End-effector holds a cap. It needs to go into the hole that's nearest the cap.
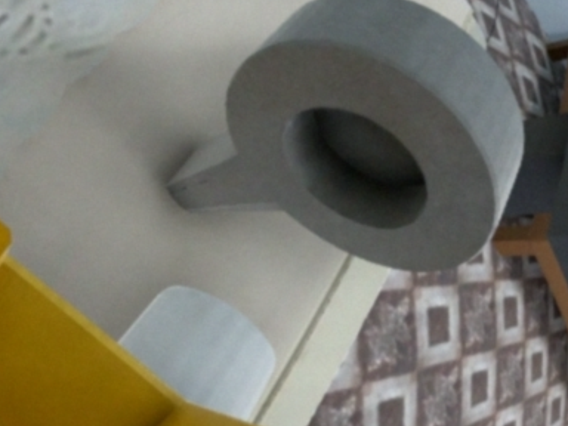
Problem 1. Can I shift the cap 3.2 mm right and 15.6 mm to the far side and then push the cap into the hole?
Not yet. That move goes the wrong way. Tilt the cap's rear end 5 degrees to the far side, pivoting on its leading end. Shift the cap 3.2 mm right and 15.6 mm to the near side. Then guide it straight in.
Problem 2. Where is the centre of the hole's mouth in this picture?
(352, 172)
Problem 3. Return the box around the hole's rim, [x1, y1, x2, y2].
[282, 107, 427, 228]
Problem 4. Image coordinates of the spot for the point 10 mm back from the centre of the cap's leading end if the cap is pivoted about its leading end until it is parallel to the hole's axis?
(181, 382)
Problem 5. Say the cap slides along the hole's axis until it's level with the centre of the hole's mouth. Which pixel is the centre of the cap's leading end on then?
(302, 208)
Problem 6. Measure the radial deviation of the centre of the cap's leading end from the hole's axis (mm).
15.9 mm
